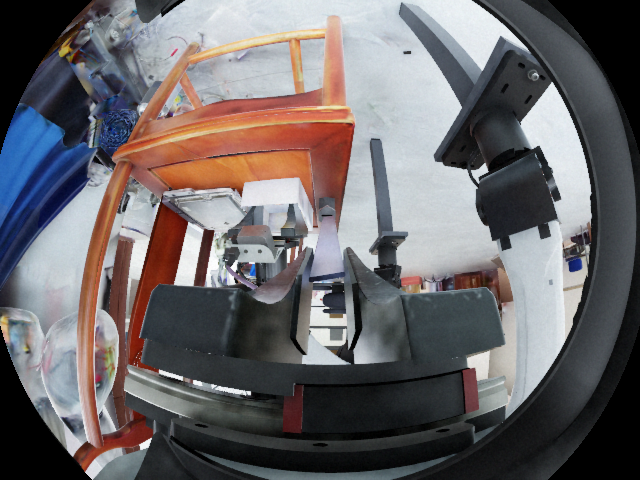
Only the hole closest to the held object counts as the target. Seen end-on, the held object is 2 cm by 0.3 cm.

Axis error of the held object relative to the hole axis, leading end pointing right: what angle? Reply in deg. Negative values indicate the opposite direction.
1

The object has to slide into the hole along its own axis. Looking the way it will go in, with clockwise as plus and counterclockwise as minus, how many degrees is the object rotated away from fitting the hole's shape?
-11°

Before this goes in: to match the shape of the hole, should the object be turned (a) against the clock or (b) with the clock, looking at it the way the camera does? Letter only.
b

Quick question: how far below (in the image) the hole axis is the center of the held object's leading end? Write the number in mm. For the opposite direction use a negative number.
2

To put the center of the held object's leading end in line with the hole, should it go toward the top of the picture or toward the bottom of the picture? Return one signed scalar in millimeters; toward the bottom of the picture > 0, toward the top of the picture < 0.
-2

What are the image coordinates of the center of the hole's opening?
(327, 216)

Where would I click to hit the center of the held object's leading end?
(328, 217)

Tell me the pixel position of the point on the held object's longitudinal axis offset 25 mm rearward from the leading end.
(328, 218)

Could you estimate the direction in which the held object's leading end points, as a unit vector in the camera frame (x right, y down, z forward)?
[0.04, -0.21, 0.98]

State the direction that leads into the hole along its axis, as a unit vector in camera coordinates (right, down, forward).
[0.02, -0.23, 0.97]

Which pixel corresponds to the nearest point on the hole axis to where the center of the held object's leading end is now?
(327, 216)

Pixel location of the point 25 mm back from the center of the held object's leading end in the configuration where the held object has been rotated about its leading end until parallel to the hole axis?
(328, 219)

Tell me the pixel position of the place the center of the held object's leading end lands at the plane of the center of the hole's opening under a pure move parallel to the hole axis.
(328, 217)
